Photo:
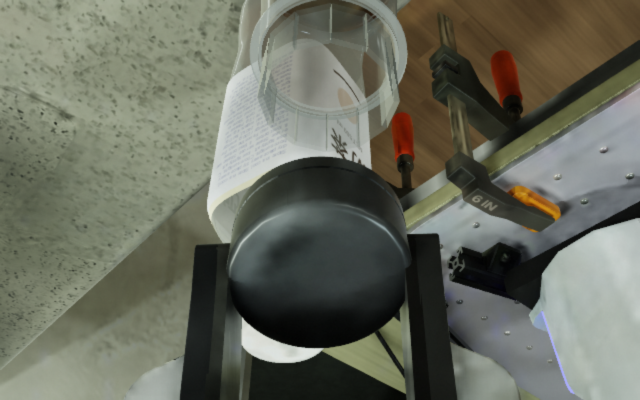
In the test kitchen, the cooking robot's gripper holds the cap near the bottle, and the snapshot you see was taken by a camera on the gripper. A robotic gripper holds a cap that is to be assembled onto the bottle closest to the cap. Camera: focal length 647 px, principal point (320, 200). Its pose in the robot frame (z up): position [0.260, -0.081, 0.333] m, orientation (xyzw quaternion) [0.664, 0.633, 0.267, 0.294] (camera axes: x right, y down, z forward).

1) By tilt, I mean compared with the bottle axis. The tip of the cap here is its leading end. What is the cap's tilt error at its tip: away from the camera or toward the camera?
The tip is off by 15.6° away from the camera.
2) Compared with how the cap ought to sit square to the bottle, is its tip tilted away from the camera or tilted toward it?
Away from the camera
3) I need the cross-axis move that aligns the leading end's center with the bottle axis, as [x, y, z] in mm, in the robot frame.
[-16.6, 2.8, 0.0]
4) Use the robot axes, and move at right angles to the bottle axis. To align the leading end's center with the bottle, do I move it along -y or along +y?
+y
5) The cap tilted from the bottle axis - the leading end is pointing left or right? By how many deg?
0.3° left
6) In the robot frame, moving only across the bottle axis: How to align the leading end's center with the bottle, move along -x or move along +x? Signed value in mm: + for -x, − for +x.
16.6
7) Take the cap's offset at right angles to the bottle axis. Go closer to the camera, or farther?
Closer.
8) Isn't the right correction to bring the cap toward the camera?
Yes
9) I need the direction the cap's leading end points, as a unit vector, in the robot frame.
[0.27, -0.02, -0.96]
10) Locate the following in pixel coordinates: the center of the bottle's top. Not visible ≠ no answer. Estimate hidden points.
(328, 99)
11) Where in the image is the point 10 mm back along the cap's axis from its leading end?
(318, 257)
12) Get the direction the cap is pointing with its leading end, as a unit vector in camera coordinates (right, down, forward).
[0.01, -0.52, 0.85]
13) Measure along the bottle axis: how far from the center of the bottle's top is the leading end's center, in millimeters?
25.8 mm
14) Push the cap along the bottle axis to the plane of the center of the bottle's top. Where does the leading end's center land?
(320, 152)
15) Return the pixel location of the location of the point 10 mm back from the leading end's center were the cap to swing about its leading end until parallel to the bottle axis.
(318, 266)
